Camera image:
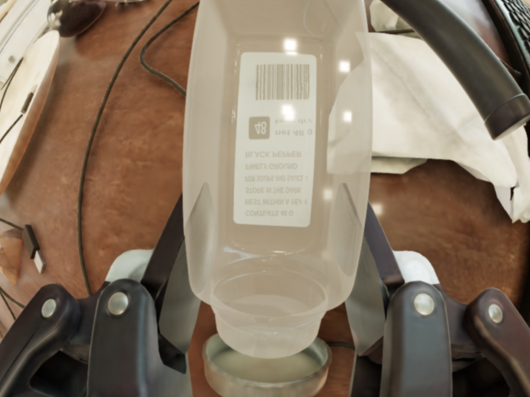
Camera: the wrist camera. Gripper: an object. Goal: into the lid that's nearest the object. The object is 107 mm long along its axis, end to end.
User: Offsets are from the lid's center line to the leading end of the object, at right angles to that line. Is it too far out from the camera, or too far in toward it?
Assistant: Too far out from the camera, 3.1 mm.
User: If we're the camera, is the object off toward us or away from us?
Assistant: away from us
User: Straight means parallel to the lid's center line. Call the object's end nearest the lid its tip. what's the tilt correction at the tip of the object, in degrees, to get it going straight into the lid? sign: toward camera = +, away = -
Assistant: +18°
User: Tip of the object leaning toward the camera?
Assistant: No
